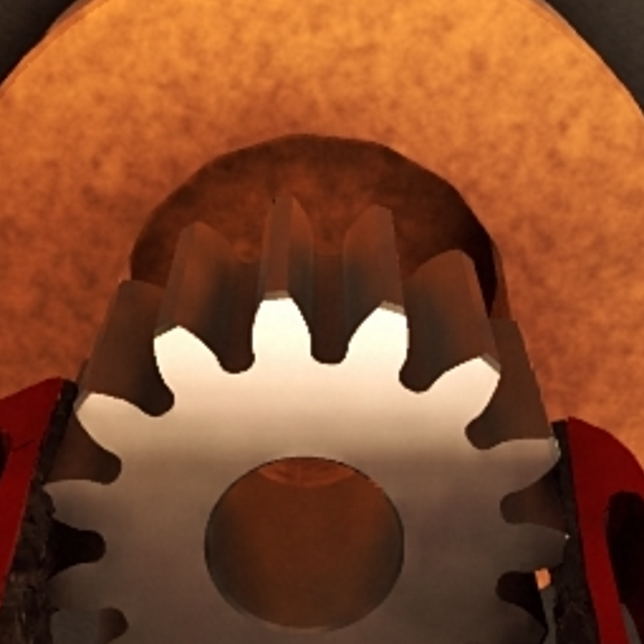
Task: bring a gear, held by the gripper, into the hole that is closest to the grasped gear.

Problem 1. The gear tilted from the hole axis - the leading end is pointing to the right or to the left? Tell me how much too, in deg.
right, 1°
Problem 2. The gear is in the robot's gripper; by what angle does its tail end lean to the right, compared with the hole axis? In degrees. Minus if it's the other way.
-1
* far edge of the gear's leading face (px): [311, 611]
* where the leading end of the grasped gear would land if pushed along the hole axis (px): [306, 298]
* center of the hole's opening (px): [314, 327]
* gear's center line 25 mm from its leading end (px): [304, 544]
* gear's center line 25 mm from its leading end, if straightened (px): [309, 538]
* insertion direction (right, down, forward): [-0.03, -0.31, 0.95]
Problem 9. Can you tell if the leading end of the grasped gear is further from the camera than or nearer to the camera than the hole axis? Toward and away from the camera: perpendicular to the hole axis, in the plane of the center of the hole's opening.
nearer
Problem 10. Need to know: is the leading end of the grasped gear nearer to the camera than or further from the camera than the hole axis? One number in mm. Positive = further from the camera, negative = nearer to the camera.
-3.4
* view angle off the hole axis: 20°
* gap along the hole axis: 32.0 mm
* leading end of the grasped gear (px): [307, 412]
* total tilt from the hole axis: 1°
